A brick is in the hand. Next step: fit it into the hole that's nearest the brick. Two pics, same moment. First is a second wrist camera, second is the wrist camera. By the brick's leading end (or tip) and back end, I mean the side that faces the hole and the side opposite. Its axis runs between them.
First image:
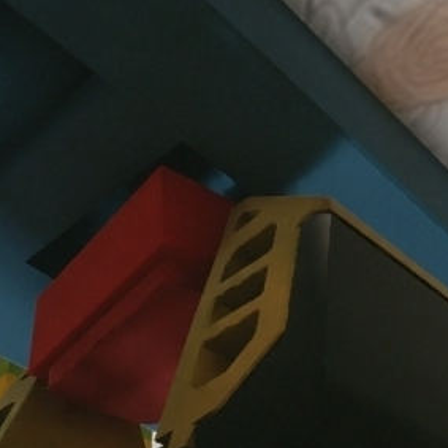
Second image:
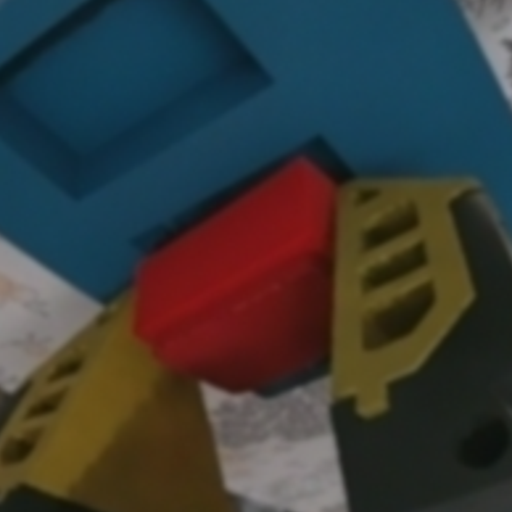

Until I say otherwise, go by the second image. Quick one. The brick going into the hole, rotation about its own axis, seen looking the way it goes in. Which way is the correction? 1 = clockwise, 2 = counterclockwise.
1

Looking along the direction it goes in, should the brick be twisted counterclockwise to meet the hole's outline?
No.

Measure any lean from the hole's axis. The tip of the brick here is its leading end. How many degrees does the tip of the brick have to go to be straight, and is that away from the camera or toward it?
2°, toward the camera

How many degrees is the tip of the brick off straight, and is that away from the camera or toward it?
2°, away from the camera

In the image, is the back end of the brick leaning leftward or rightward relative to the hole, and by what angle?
Leftward, 4°

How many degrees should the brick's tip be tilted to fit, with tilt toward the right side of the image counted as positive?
-4°

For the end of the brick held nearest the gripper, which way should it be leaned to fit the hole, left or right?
right

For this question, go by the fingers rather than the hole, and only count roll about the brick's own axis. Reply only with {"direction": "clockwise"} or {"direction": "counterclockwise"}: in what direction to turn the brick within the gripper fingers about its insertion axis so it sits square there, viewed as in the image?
{"direction": "clockwise"}
